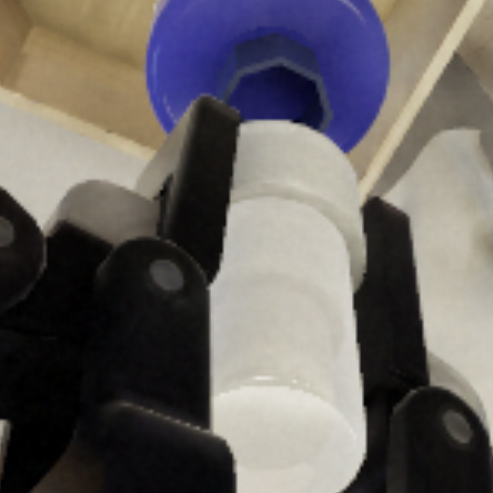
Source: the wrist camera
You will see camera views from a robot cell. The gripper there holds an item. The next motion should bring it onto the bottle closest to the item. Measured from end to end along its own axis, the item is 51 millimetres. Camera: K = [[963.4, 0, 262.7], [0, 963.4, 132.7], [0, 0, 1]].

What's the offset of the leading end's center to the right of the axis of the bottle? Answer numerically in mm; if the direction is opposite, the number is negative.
-3.1
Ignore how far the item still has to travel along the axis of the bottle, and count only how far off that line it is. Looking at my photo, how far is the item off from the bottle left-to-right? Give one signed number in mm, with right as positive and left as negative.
-3.1 mm
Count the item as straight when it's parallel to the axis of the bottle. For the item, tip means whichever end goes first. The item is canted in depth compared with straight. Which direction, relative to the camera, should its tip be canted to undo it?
Away from the camera
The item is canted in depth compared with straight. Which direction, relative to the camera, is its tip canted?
Toward the camera
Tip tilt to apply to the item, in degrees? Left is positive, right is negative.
+4.3°
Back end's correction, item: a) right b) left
a
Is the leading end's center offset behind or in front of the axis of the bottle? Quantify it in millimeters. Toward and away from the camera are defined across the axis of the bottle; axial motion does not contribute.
in front, 0.5 mm
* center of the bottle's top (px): (275, 112)
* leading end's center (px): (269, 198)
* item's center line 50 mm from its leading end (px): (266, 444)
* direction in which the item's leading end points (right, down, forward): [0.01, -0.48, 0.88]
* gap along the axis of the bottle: 33.9 mm
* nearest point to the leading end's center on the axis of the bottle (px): (289, 198)
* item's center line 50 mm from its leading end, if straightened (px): (297, 416)
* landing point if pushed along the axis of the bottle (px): (258, 112)
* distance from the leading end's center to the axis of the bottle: 3.1 mm
